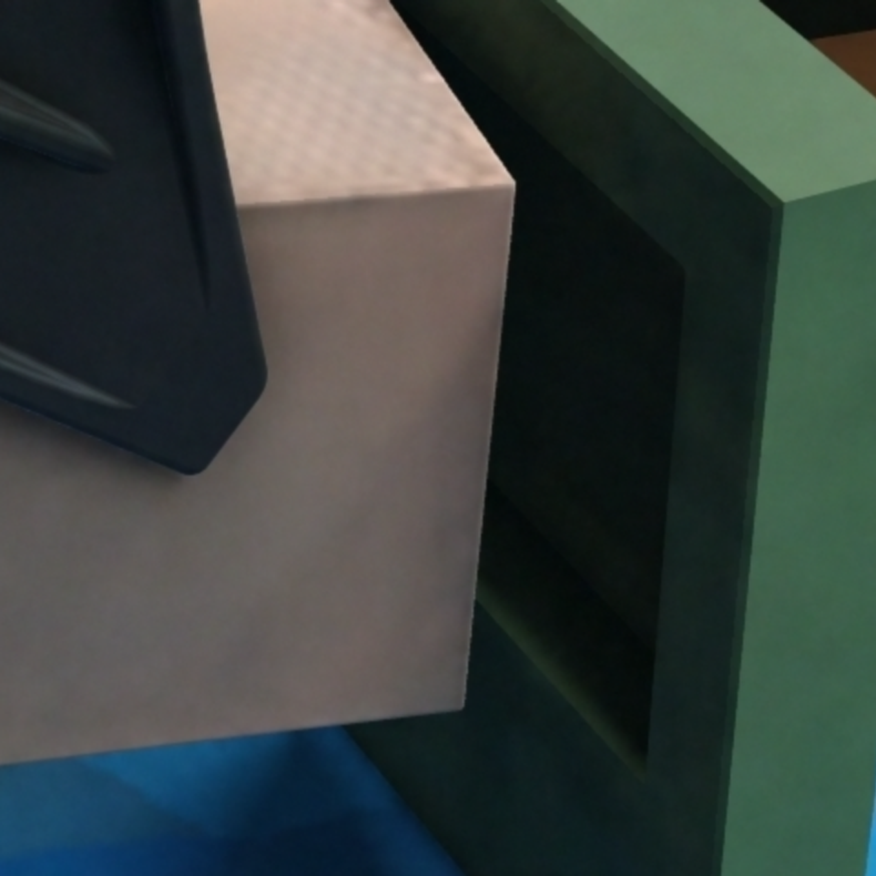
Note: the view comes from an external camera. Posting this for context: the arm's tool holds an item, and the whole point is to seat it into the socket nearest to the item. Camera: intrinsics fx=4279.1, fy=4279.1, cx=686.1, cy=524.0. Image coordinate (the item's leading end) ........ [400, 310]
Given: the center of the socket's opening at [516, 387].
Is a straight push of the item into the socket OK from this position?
No. Tilt the item's back end 9° toward the bottom of the picture and 6° toward the viewer, pivoting on its leading end. Move the item 10.5 mm toward the bottom of the picture and 6.2 mm toward the viewer. Then slide it straight in.

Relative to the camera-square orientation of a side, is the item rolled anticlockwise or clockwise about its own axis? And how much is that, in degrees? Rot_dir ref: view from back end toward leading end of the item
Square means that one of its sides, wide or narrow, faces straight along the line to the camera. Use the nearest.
31° clockwise
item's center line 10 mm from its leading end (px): [305, 318]
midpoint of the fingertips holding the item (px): [146, 263]
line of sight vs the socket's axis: 65°
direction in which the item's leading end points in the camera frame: [0.93, -0.10, 0.36]
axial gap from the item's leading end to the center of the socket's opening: 7.6 mm
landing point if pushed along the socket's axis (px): [465, 293]
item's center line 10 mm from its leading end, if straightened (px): [312, 332]
